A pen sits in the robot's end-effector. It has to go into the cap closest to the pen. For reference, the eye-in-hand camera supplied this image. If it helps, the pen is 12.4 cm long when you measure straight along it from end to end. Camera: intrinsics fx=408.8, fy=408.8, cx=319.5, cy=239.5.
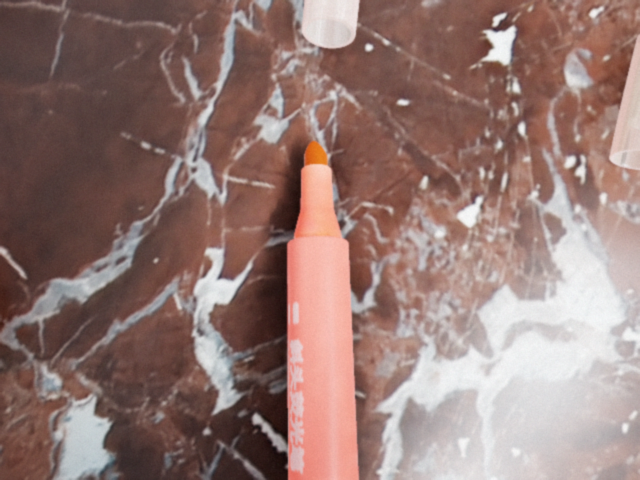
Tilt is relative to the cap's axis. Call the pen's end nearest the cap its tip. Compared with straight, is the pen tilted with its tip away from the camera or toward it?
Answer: It's tilted with its tip away from the camera.

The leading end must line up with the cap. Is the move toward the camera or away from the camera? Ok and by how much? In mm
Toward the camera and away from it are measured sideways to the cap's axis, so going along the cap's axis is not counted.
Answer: Toward, 0.2 mm

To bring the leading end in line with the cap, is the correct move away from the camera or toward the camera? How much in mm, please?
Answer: Toward, 0.2 mm
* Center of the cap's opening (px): (328, 33)
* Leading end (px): (315, 144)
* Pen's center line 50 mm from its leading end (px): (320, 344)
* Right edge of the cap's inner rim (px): (349, 36)
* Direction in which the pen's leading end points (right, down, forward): [-0.02, -0.97, 0.25]
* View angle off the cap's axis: 58°
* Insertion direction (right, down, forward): [0.10, -0.99, 0.09]
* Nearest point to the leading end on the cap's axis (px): (316, 144)
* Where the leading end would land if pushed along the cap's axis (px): (327, 33)
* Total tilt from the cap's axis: 12°
